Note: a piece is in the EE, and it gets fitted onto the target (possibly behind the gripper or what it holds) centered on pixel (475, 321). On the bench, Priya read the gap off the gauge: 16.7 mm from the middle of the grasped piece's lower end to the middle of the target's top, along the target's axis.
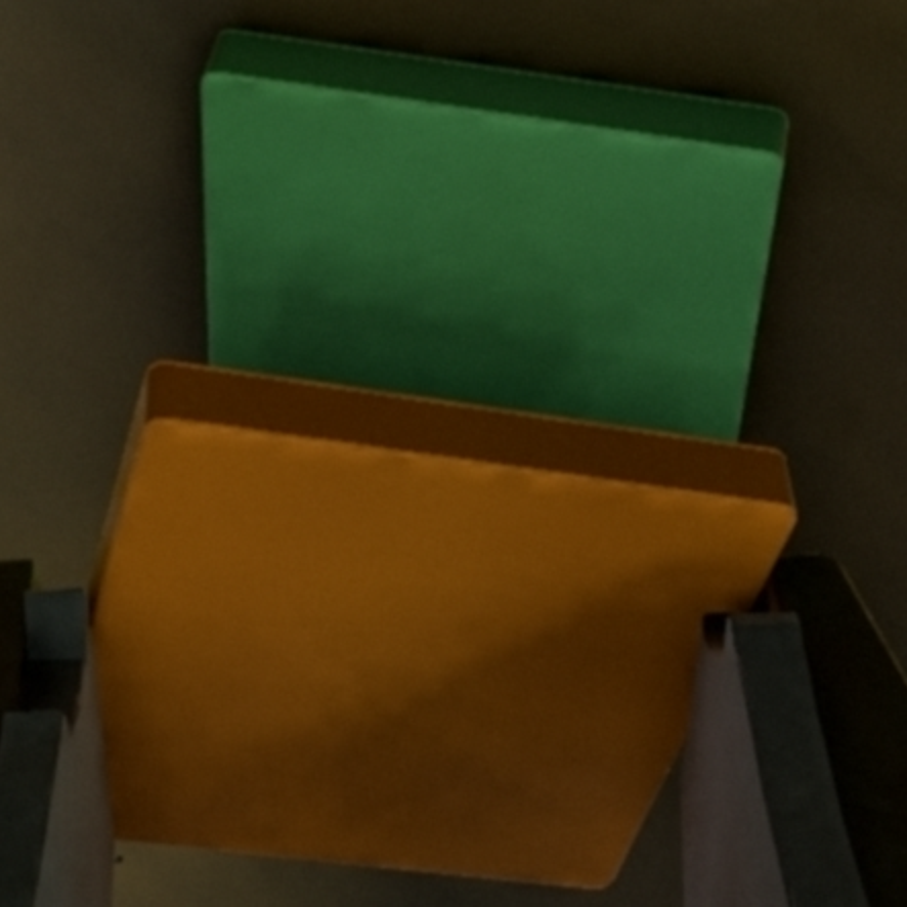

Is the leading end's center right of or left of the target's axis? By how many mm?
left, 0.4 mm
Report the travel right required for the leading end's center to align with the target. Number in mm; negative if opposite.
0.4
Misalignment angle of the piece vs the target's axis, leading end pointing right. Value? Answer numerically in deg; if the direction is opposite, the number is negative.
-12
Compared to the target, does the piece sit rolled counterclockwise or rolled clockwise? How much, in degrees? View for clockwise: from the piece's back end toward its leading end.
clockwise, 13°
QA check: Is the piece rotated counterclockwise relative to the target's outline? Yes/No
No
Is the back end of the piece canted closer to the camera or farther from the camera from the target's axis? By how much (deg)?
closer, 4°
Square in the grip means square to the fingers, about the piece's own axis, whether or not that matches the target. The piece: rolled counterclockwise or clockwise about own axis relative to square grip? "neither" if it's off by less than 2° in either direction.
clockwise
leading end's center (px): [397, 614]
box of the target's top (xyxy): [197, 71, 787, 542]
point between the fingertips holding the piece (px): [399, 646]
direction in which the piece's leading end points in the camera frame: [-0.08, -0.64, 0.76]
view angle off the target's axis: 47°
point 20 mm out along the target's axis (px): [392, 684]
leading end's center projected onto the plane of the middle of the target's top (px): [467, 318]
